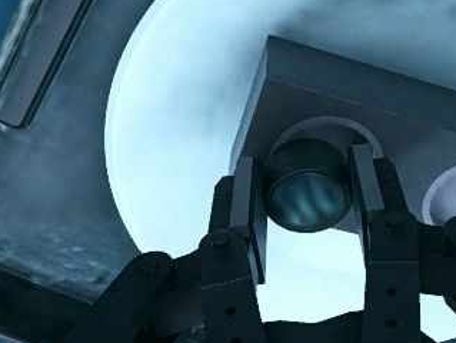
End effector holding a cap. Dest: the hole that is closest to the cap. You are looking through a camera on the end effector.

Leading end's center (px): x=306, y=172
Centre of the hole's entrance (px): x=326, y=166
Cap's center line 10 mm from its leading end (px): x=307, y=191
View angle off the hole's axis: 35°
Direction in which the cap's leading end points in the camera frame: [-0.09, -0.59, 0.80]
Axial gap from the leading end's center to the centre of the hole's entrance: 5.4 mm
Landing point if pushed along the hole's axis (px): x=305, y=162
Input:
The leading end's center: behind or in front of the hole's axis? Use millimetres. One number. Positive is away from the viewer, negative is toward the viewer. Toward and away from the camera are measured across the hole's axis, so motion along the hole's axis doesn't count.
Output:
-1.8
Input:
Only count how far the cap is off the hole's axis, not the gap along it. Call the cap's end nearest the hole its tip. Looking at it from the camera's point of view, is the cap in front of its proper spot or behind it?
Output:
front
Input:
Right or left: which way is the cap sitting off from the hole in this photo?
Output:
left
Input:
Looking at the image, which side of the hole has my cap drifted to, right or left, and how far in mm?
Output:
Left, 7.0 mm
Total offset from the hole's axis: 7.2 mm
